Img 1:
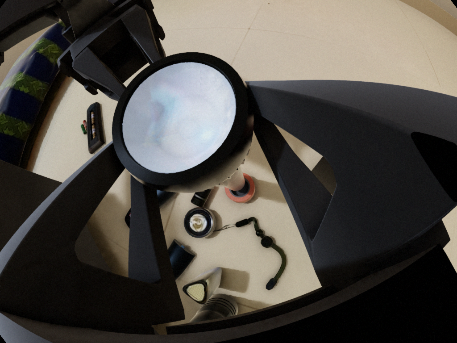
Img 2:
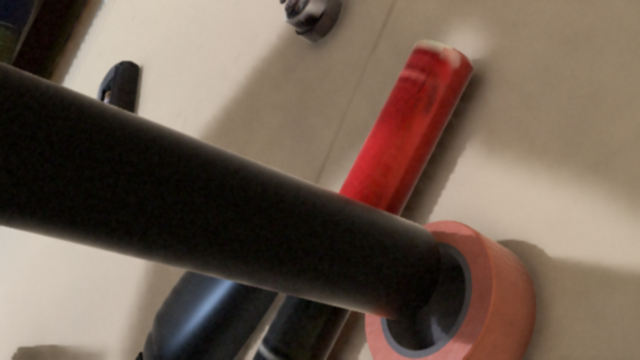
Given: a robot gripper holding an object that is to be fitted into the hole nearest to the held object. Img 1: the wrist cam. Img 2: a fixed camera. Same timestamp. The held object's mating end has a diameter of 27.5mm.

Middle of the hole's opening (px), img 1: (239, 186)
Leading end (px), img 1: (235, 181)
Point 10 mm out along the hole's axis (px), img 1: (238, 185)
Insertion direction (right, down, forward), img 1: [0.18, 0.28, 0.94]
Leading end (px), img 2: (402, 270)
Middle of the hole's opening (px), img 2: (423, 298)
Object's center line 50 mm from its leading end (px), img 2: (263, 227)
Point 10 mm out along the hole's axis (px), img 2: (398, 286)
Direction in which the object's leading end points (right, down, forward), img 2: [0.73, 0.29, 0.62]
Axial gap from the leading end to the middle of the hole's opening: 5 mm
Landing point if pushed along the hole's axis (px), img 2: (414, 276)
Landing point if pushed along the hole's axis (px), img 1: (236, 182)
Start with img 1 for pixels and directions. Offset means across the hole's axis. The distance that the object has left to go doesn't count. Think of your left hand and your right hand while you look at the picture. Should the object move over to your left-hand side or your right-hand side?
It should move over to the right-hand side.
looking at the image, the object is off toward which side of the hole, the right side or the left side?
the left side
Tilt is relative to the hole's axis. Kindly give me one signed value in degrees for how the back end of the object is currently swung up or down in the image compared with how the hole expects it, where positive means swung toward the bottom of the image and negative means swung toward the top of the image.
+8°
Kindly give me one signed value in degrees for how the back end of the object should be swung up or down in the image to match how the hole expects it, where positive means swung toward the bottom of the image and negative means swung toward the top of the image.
-8°
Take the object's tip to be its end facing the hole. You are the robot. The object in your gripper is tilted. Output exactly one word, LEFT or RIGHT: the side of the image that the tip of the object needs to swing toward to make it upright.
RIGHT
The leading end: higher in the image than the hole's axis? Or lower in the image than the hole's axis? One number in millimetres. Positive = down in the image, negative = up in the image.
-7
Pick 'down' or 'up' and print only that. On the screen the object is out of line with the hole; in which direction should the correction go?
down
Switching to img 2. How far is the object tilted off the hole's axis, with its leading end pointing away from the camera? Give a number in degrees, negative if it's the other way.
7
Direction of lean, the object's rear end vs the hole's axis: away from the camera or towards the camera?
Towards
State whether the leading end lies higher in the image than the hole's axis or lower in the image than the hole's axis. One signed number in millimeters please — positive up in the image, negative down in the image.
4
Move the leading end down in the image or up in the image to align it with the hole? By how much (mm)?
Down, 4 mm
